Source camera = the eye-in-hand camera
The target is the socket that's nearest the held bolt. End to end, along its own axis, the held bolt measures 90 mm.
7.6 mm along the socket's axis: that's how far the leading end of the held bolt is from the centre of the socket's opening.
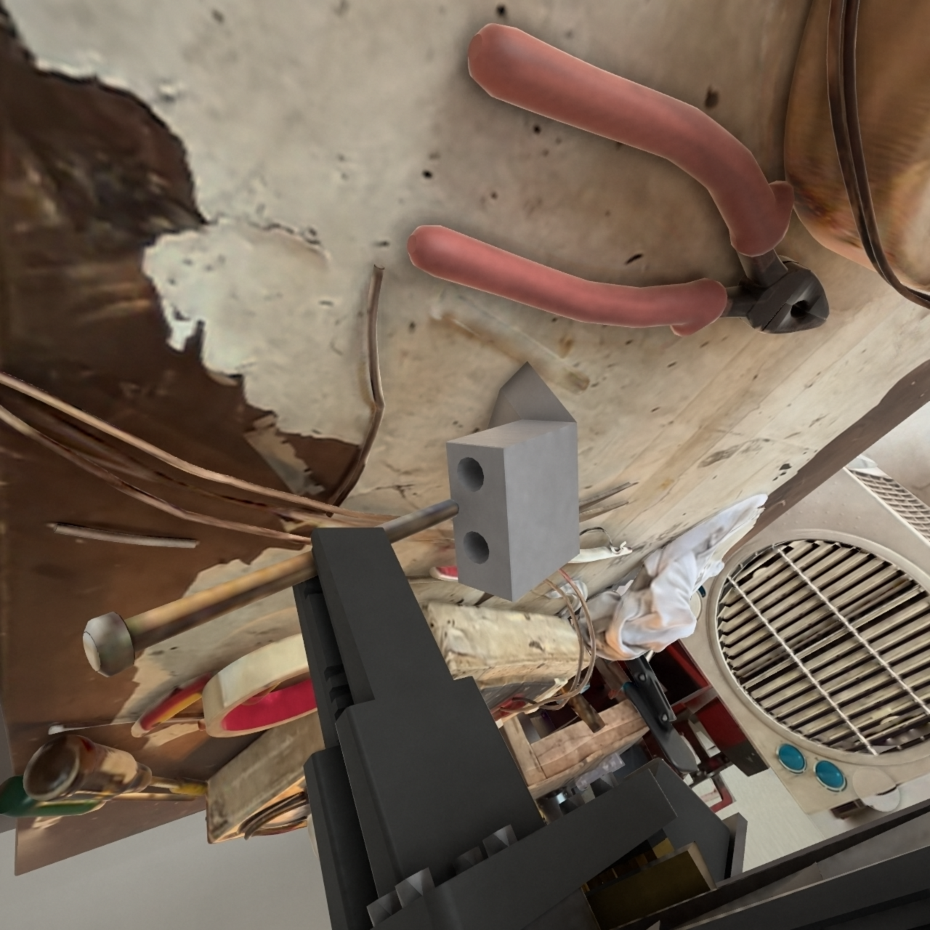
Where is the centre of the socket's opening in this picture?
(470, 474)

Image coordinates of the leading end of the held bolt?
(453, 507)

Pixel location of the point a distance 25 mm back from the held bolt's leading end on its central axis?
(394, 531)

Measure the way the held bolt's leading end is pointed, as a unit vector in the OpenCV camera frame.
[0.59, -0.17, 0.79]

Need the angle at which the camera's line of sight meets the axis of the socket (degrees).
44

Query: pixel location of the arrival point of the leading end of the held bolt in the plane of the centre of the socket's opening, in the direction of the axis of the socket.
(470, 499)

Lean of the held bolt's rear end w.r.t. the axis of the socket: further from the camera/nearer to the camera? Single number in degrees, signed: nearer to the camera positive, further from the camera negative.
6

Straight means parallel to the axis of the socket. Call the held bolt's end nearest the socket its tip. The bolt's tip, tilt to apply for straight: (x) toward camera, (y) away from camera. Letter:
x

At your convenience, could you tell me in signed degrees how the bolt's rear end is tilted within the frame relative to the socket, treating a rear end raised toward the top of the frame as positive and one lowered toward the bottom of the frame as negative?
+2°

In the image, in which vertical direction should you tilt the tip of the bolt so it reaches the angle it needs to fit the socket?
Up

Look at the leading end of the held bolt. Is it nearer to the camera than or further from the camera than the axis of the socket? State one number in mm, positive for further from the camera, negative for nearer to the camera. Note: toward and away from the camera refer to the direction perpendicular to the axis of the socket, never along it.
4

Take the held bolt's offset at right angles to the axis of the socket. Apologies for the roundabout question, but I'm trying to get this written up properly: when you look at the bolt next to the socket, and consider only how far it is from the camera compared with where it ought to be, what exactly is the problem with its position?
It's too far from the camera
